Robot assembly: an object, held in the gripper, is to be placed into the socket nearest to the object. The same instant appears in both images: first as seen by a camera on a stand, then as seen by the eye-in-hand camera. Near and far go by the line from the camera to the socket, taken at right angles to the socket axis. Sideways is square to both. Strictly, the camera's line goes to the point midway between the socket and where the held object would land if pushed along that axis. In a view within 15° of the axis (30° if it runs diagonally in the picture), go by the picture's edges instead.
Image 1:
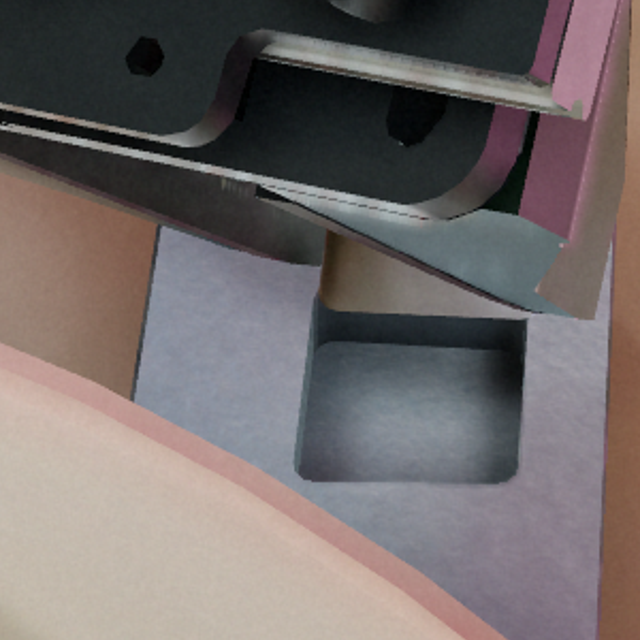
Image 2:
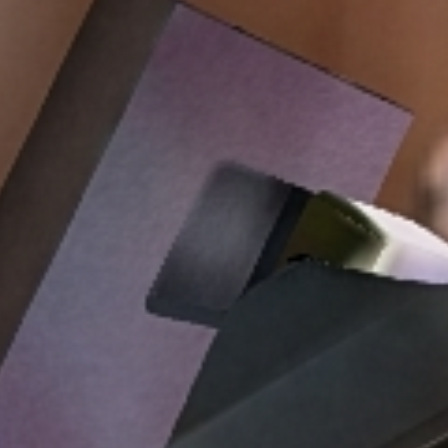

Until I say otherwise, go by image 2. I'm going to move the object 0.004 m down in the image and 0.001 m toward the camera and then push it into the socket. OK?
No. Tilt the object's back end 4° toward the camera, pivoting on its leading end. Then make that move, and guide it straight in.
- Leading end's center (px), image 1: (437, 219)
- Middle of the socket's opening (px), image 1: (412, 384)
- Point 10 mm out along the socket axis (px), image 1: (415, 318)
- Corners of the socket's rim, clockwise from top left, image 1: (314, 278), (529, 294), (517, 496), (291, 478)
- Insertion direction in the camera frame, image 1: [0.05, 0.65, 0.76]
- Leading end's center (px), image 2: (330, 284)
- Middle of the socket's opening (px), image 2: (237, 252)
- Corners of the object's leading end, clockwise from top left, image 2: (315, 183), (420, 224), (344, 379), (234, 347)
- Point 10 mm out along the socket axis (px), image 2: (272, 279)
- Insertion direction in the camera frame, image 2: [-0.53, -0.23, 0.82]
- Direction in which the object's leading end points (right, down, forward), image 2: [-0.57, -0.27, 0.78]
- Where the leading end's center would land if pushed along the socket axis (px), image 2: (256, 231)
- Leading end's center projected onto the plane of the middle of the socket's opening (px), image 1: (430, 354)
